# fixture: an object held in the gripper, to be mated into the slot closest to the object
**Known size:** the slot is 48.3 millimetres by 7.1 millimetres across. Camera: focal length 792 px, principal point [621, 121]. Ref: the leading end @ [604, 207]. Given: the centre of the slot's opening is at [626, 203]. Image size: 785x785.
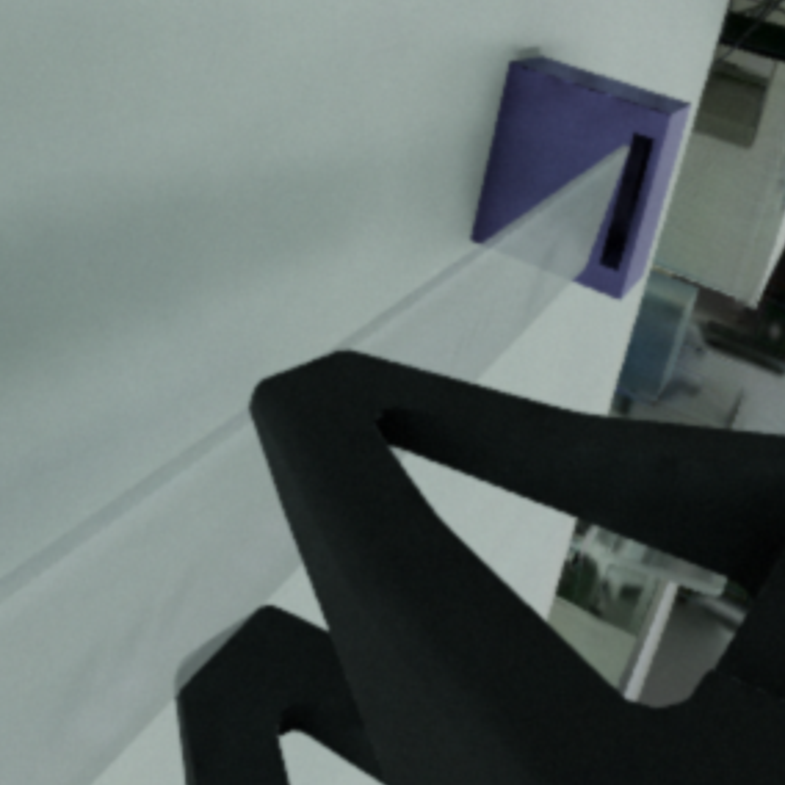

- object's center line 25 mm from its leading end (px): [577, 231]
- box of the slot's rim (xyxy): [599, 132, 654, 271]
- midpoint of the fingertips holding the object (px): [258, 511]
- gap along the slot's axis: 17 mm
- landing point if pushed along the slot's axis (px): [621, 195]
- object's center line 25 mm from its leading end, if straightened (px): [573, 229]
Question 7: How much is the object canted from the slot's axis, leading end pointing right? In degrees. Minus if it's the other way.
-3
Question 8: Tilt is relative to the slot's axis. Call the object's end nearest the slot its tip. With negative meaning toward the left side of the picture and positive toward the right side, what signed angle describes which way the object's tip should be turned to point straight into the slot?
+3°
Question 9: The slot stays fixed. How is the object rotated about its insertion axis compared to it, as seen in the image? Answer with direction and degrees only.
clockwise 6 degrees
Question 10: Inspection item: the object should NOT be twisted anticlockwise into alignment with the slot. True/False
False
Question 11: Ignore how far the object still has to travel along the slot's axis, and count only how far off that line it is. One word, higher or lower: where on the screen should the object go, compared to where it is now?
lower
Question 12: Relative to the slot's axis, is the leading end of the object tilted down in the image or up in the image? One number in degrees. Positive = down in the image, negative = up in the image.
-1
